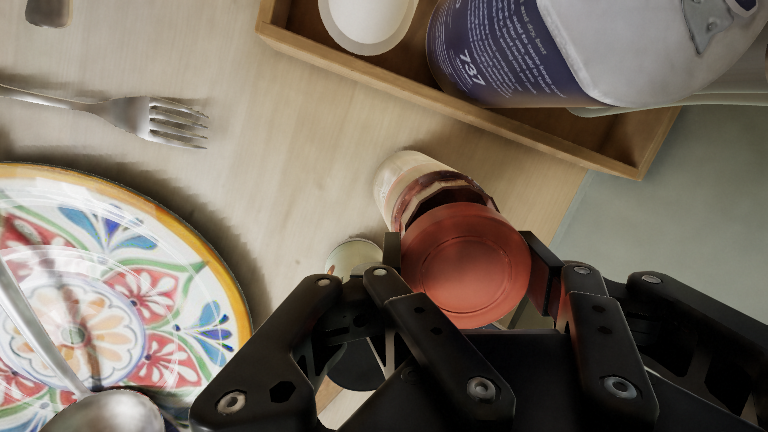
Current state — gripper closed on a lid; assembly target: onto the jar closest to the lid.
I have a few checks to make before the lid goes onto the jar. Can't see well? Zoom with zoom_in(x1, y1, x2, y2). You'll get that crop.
zoom_in(340, 160, 560, 380)
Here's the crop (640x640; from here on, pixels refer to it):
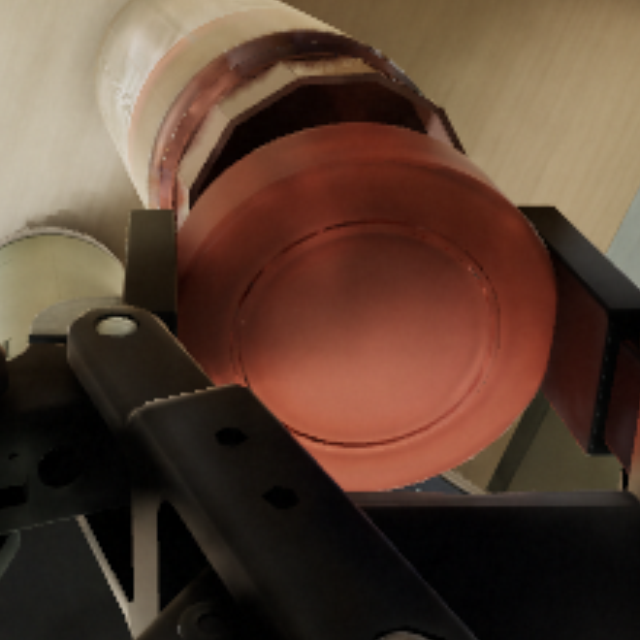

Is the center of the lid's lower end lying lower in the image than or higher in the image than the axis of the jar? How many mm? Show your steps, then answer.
Leading end at (343,289), jar at (334,217)
Gap along the axis ≈ 10.9 mm
Pushed straight on, it lands at (320,261)
Its miss has a component of 43.3 px down in the image
Scale that way ≈ 5.67 px/mm
Offset = 43.3 / 5.67 = 7.6 mm
=> 7.6 mm lower

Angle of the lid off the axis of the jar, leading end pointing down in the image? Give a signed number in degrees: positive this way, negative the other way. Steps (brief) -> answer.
Leading end at (343,289)
10 mm back along its center line: (356,323)
If it were straight, that would be at (366,318)
The difference has a component of 5.1 px down in the image
At about 6.24 px/mm, that's 5.1 / 6.24 = 0.8 mm
Its tail end leans asin(0.8 / 10) = 5° that way, so its leading end points up in the image
=> -5

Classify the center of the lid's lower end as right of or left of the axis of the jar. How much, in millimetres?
1.8 mm left

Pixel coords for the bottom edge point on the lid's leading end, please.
(329,435)

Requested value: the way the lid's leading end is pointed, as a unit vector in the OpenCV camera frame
[0.00, -0.38, 0.92]

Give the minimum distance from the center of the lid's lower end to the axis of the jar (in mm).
7.9
